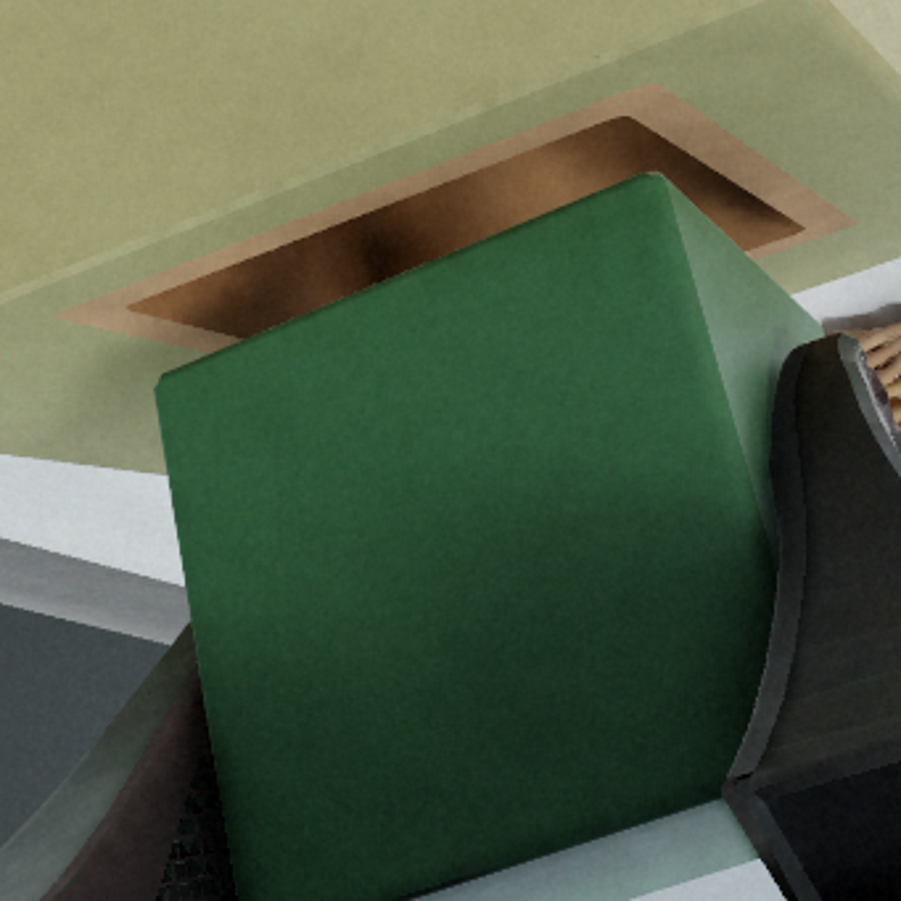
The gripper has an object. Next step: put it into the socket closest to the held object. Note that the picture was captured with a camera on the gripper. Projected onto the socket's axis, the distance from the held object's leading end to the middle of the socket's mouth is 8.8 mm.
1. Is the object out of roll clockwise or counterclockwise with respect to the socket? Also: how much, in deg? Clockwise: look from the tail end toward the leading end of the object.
clockwise, 3.0°

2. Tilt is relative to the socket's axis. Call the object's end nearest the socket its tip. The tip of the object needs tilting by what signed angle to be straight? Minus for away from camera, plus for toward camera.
+6.9°

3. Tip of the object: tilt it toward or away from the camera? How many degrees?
Toward, 6.9°

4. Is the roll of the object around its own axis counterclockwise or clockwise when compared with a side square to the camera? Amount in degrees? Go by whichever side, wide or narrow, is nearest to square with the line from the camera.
counterclockwise, 19.3°

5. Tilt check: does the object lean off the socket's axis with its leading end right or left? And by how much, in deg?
left, 1.2°

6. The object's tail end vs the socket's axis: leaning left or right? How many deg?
right, 1.2°

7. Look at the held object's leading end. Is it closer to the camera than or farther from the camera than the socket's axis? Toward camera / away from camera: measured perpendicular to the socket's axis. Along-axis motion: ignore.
closer
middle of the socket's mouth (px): [490, 266]
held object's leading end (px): [511, 344]
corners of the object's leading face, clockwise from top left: [144, 374], [658, 158], [821, 319], [403, 482]
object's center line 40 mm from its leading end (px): [618, 754]
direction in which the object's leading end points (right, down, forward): [-0.26, -0.89, 0.38]
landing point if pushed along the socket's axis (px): [491, 258]
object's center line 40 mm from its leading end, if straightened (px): [610, 762]
